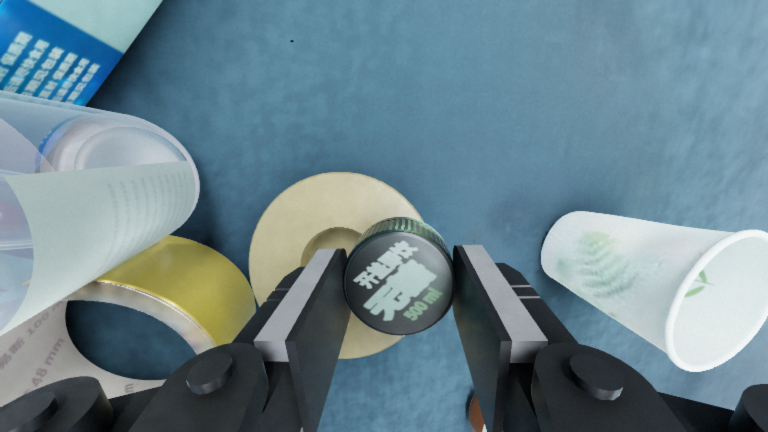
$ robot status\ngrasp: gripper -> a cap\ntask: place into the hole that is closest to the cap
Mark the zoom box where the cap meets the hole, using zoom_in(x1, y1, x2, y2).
zoom_in(180, 42, 570, 432)
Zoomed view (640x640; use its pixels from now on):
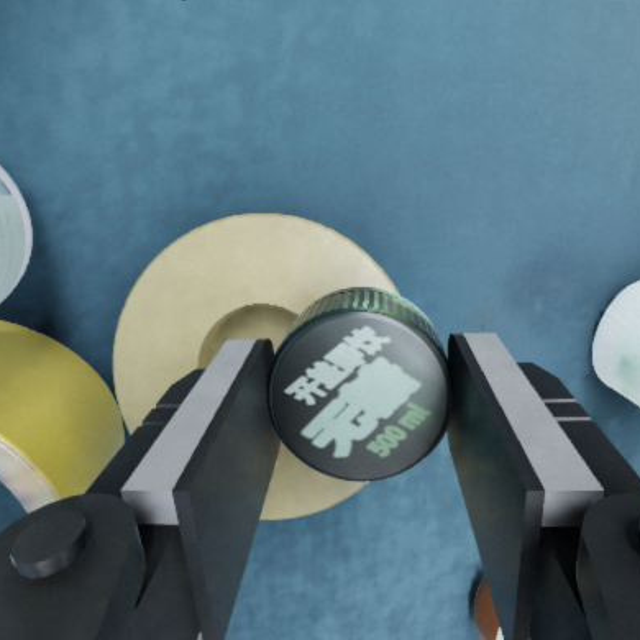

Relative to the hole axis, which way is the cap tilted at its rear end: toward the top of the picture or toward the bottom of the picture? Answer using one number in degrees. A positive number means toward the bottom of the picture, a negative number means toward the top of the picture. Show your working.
Leading end at (361, 364)
10 mm back along its center line: (361, 386)
If it were straight, that would be at (361, 377)
The difference has a component of 9.6 px toward the bottom of the picture
At about 5.8 px/mm, that's 9.6 / 5.8 = 1.7 mm
Its rear end leans asin(1.7 / 10) = 10° that way, so its leading end points toward the top of the picture
So: 10

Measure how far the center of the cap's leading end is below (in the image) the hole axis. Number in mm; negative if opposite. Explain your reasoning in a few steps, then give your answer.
Leading end at (361, 364), hole at (262, 369)
Gap along the axis ≈ 22.8 mm
Pushed straight in, it lands at (362, 343)
Its miss has a component of 27.2 px toward the top of the picture
Scale that way ≈ 4.05 px/mm
Offset = 27.2 / 4.05 = 6.7 mm
So: -6.7
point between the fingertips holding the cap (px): (360, 406)
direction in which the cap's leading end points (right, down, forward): [0.07, -0.21, 0.98]
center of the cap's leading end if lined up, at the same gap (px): (236, 396)
